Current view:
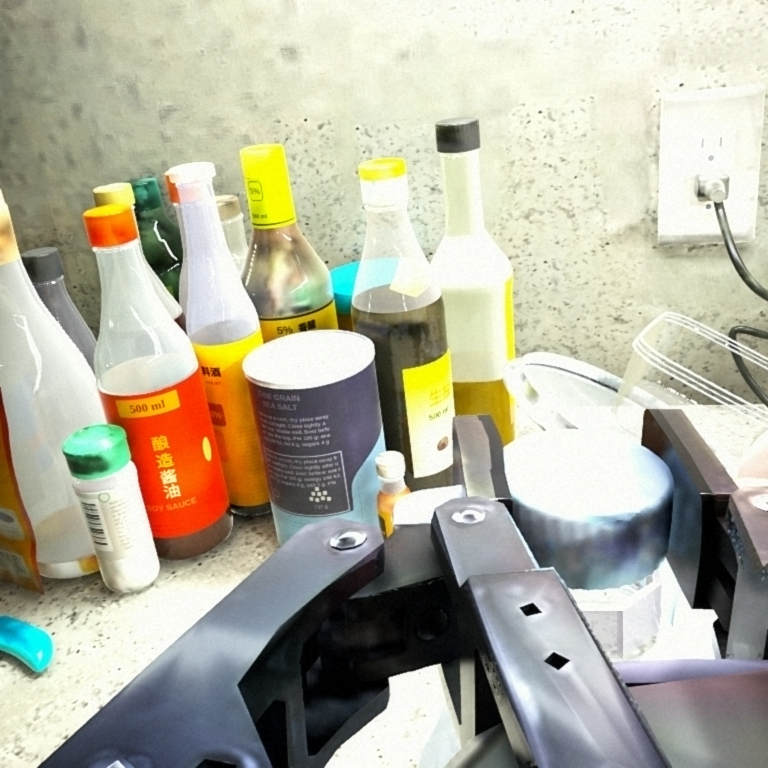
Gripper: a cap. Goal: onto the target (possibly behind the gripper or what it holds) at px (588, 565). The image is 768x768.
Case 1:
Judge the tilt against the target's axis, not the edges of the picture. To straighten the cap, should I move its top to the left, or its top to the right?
Top to the left

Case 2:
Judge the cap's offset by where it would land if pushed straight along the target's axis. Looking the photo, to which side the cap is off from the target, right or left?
Left
